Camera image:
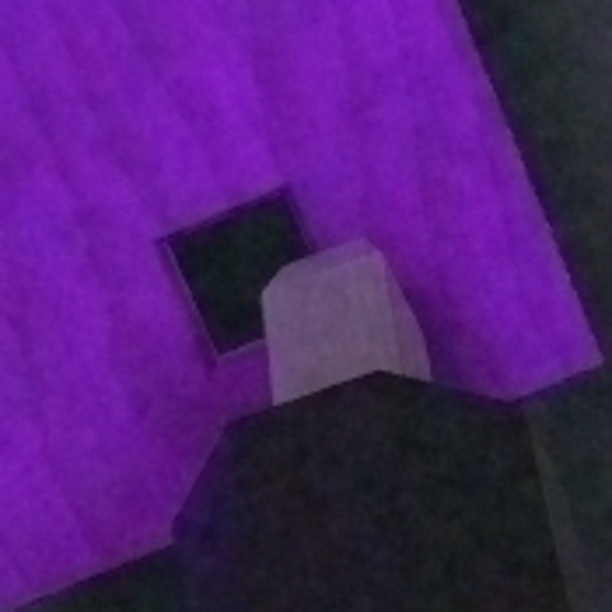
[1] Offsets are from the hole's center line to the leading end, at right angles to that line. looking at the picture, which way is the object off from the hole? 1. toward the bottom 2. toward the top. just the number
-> 2
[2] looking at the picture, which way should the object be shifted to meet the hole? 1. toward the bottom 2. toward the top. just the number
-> 1
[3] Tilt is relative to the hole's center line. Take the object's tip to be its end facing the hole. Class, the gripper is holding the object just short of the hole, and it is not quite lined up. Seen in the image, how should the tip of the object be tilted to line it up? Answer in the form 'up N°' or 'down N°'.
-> down 35°
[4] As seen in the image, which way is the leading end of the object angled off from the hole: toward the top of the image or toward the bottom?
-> top
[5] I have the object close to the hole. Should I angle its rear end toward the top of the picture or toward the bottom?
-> Top
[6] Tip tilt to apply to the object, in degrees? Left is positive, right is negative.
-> -6°
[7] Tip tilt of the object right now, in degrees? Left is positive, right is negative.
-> +6°
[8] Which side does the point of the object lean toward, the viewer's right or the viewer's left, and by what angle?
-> The viewer's left, 6°
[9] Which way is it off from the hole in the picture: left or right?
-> Right
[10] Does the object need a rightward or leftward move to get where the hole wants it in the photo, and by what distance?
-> Leftward, 7.4 mm
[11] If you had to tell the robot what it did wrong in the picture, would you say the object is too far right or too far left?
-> I'd say it's too far right.
